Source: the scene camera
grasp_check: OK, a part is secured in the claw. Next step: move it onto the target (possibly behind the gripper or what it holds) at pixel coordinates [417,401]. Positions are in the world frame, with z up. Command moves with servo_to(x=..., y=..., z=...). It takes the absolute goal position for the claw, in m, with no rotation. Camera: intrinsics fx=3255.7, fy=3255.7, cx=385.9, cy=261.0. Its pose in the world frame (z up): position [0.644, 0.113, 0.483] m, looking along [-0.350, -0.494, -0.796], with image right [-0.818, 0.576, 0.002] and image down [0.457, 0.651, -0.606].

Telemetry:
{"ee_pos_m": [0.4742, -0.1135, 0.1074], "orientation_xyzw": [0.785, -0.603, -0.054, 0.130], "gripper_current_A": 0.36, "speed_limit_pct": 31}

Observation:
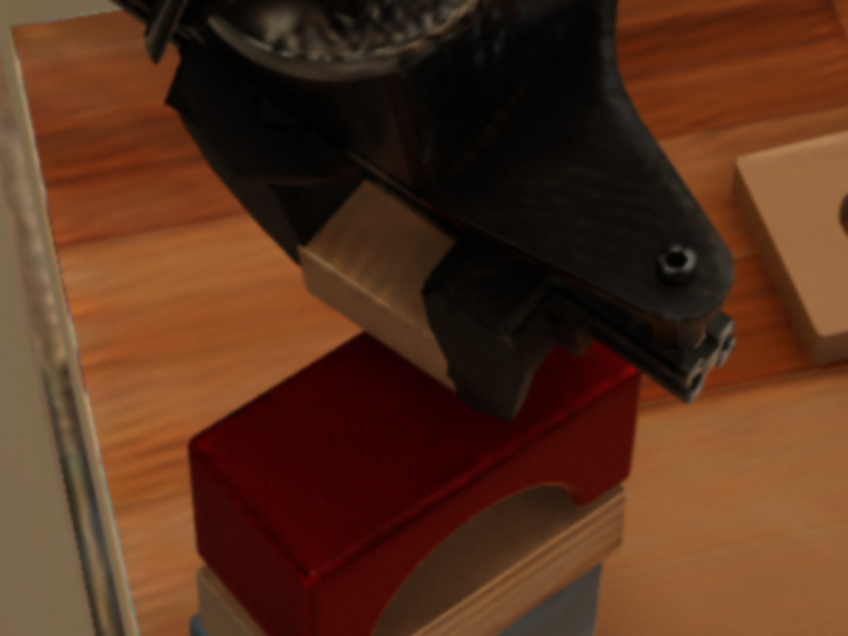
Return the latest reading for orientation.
[0.785, -0.603, -0.054, 0.130]
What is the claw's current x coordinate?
0.4742
